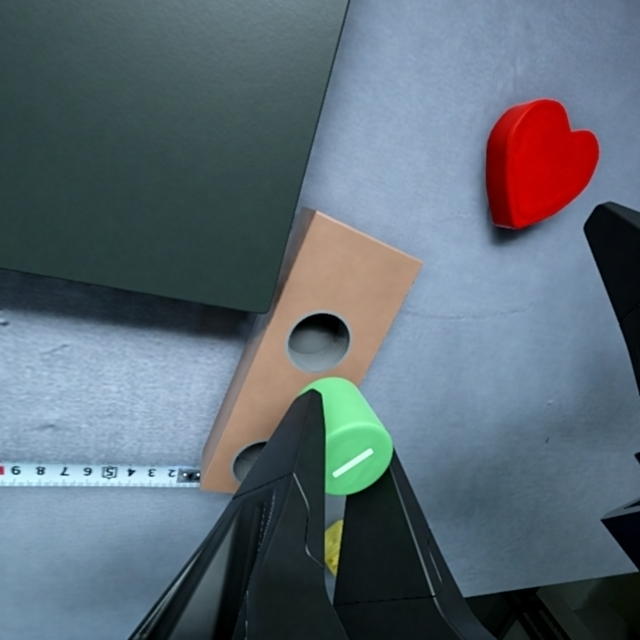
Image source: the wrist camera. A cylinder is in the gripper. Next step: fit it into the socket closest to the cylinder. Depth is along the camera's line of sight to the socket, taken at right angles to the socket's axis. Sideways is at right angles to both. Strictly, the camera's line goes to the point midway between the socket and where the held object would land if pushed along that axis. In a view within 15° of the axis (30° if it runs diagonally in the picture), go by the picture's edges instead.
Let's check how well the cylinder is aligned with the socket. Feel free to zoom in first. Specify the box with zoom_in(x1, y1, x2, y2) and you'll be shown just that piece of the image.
zoom_in(170, 230, 450, 510)
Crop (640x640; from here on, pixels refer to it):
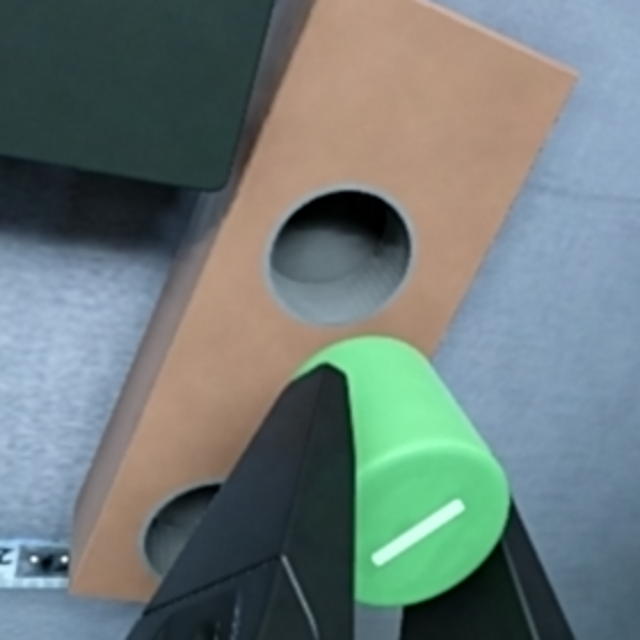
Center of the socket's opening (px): [341, 258]
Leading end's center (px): [356, 407]
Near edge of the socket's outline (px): [312, 198]
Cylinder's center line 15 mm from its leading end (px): [385, 466]
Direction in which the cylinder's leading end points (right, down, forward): [-0.28, -0.36, 0.89]
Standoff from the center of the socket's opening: 30.3 mm
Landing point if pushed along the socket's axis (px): [316, 317]
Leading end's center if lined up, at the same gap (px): [388, 337]

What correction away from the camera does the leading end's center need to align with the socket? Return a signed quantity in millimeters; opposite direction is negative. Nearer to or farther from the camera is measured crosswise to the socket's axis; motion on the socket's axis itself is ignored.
-9.5

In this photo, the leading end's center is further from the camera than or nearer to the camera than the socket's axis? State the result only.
Further

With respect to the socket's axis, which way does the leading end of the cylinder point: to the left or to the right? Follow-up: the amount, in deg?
1° left

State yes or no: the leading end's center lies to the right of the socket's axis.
No

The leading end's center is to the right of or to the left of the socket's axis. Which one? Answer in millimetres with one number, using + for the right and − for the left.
-10.0
